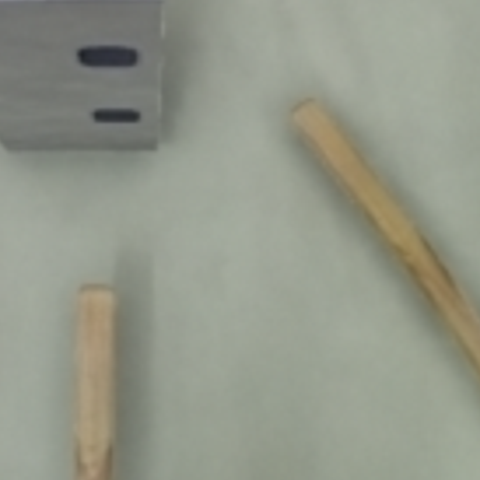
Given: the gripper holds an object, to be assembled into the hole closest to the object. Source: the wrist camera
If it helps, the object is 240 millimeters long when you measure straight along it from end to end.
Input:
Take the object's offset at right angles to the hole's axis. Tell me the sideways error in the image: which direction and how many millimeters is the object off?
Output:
Left, 3 mm
